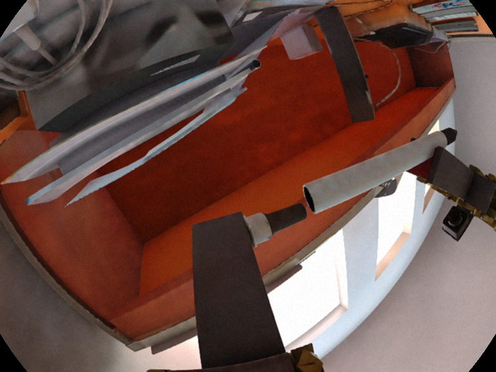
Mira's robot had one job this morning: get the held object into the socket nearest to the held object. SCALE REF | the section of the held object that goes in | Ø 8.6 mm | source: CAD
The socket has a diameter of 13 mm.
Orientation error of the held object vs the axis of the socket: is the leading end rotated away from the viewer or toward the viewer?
away
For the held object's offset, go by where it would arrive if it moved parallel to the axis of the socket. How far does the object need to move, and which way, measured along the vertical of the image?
3.9 mm toward the top
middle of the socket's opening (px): [309, 199]
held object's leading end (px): [302, 210]
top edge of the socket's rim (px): [303, 186]
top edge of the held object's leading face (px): [299, 202]
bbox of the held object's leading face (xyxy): [298, 202, 307, 218]
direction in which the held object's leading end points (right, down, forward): [0.93, -0.31, 0.19]
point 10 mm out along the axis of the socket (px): [289, 207]
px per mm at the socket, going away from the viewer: 0.5
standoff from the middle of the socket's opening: 4.8 mm
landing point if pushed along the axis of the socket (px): [312, 206]
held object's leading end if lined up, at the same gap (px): [299, 203]
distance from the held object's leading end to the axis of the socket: 3.9 mm
